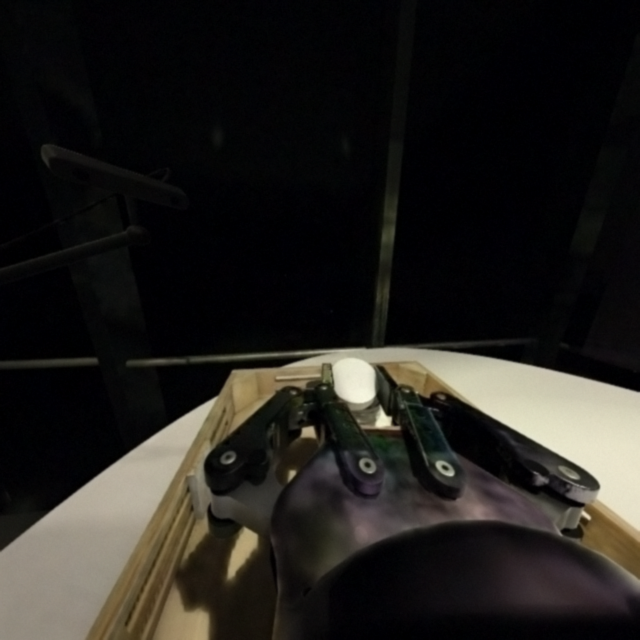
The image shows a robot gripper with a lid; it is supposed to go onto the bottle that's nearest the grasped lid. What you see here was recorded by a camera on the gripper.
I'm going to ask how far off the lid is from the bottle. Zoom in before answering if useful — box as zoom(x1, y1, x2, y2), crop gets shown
zoom(290, 330, 410, 450)
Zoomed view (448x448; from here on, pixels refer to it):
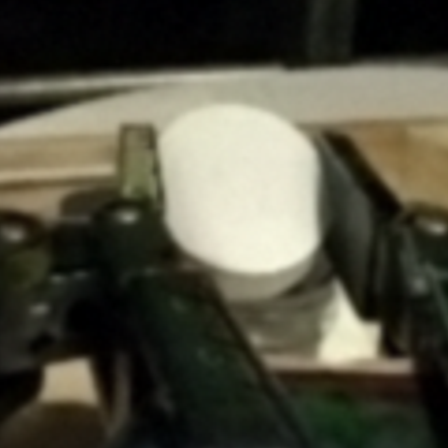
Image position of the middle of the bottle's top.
(261, 243)
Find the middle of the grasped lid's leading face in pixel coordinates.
(231, 208)
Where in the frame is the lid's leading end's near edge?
(215, 296)
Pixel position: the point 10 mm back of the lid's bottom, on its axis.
(238, 184)
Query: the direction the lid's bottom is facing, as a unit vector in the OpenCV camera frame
[-0.03, 0.72, 0.69]
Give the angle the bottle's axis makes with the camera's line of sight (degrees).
54
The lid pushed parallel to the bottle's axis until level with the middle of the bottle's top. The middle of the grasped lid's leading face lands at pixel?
(227, 251)
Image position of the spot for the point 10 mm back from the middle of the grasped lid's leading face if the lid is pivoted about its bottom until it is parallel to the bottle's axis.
(234, 168)
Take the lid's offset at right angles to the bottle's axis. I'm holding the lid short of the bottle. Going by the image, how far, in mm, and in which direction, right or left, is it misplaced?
7.2 mm, left
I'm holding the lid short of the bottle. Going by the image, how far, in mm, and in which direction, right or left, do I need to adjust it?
7.2 mm, right
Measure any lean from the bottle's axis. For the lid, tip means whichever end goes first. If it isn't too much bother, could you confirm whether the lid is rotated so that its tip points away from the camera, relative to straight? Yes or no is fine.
Yes
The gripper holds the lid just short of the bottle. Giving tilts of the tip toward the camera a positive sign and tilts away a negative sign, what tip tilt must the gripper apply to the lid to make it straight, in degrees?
+27°
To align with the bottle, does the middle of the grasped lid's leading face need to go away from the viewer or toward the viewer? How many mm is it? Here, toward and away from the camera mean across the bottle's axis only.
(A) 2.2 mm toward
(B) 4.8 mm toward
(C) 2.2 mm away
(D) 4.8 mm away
D
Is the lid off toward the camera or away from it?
toward
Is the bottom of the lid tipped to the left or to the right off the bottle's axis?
Left
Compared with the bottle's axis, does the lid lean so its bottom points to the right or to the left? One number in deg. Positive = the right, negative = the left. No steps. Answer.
-7
